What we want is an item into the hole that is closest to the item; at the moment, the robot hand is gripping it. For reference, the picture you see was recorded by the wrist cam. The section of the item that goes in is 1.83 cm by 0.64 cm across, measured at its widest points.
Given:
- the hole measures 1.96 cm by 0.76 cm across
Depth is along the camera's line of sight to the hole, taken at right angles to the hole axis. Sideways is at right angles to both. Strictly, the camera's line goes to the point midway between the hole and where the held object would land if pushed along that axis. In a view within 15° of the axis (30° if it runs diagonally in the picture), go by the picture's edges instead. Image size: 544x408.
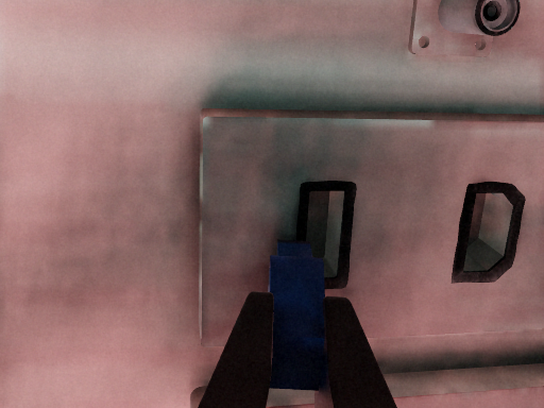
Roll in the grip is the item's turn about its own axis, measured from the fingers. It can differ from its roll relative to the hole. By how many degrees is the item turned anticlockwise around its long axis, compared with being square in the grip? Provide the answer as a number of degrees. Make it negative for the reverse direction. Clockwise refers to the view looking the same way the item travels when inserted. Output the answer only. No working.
+0.5
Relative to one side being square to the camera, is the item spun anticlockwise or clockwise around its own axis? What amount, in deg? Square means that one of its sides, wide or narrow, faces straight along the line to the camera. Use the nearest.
Clockwise, 7.2 deg
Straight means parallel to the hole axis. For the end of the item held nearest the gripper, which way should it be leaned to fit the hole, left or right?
right
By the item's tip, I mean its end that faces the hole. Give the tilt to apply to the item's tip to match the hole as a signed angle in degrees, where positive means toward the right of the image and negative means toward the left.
-9.1°
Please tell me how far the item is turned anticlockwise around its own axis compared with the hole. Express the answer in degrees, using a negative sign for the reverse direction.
-0.6
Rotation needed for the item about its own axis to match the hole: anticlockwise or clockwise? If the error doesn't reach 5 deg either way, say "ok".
ok
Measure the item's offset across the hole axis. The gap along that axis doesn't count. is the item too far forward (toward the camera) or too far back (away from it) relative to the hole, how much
too far back, 3 mm
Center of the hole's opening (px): (323, 236)
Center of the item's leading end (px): (290, 282)
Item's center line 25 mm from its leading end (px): (295, 356)
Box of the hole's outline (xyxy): [302, 190, 346, 280]
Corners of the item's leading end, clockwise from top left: (277, 239), (310, 241), (303, 323), (271, 321)
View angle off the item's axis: 27.6 deg
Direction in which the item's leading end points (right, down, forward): [0.00, -0.34, 0.94]
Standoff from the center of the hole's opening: 5 mm
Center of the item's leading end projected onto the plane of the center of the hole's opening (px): (286, 272)
